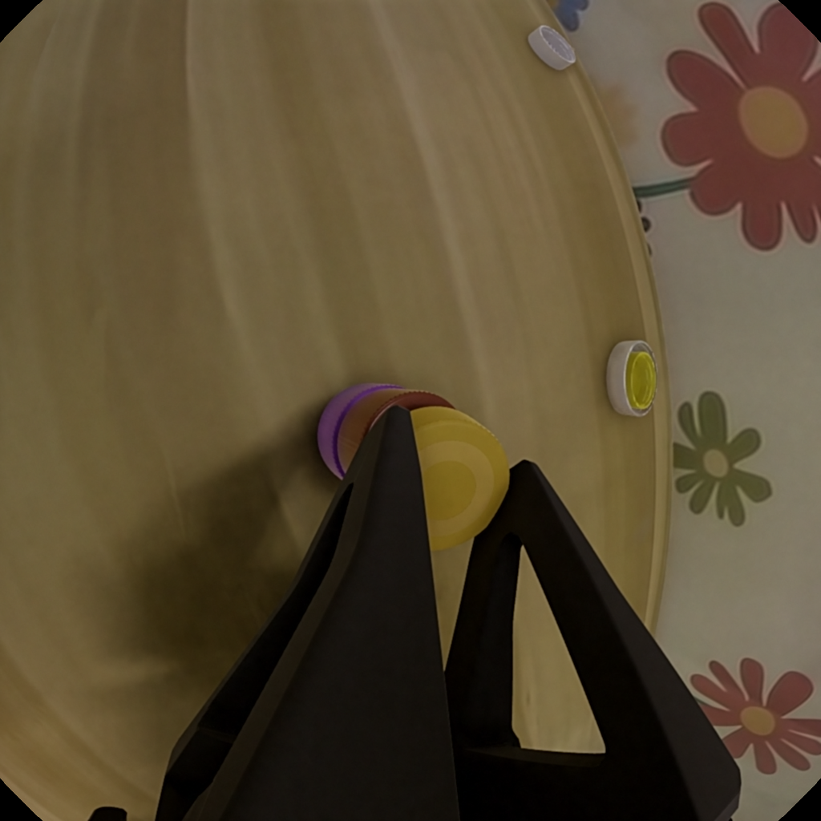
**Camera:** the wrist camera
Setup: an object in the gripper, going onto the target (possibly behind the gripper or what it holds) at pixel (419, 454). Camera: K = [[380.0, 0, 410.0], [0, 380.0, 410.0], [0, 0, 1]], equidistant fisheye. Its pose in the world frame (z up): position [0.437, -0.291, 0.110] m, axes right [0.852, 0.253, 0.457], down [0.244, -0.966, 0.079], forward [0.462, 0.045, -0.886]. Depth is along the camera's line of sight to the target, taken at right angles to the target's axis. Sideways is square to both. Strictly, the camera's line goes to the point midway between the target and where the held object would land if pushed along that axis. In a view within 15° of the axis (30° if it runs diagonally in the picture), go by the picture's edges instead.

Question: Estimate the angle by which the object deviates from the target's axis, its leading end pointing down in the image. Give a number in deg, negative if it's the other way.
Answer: -14

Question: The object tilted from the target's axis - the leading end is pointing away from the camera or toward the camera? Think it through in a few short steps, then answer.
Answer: Leading end at x=430, y=471
10 mm back along its center line: x=444, y=490
If it were straight, that would be at x=455, y=482
The difference has a component of 5.5 px toward the camera
At about 4.05 px/mm, that's 5.5 / 4.05 = 1.4 mm
Its rear end leans asin(1.4 / 10) = 8° that way, so its leading end points away from the camera
Answer: Away

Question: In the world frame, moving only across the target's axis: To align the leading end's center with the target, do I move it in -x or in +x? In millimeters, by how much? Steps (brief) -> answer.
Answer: Move down in the image ≈ -2.7 mm, along [-0.15, -0.99, 0.00]
Move away from the camera ≈ -1.0 mm, along [0.99, -0.15, 0.00]
x: -2.7 × -0.15 + -1.0 × 0.99 = -0.6 mm
Answer: 0.6 mm -x

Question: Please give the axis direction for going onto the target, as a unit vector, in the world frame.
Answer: [0.00, 0.00, -1.00]

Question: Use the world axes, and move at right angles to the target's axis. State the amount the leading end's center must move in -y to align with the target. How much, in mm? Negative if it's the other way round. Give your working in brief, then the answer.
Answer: Move down in the image ≈ -2.7 mm, along [-0.15, -0.99, 0.00]
Move away from the camera ≈ -1.0 mm, along [0.99, -0.15, 0.00]
y: -2.7 × -0.99 + -1.0 × -0.15 = 2.8 mm
Answer: -2.8

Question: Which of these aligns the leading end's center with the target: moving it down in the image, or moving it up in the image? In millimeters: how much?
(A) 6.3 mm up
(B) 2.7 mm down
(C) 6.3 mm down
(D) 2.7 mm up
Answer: D

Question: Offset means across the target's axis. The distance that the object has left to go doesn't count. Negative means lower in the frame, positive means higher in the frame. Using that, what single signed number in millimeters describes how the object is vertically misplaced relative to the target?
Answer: -2.7 mm

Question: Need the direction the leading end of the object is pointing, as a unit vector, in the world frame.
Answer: [0.17, 0.21, -0.96]
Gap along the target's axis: 5.6 mm
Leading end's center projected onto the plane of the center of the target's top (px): x=418, y=466
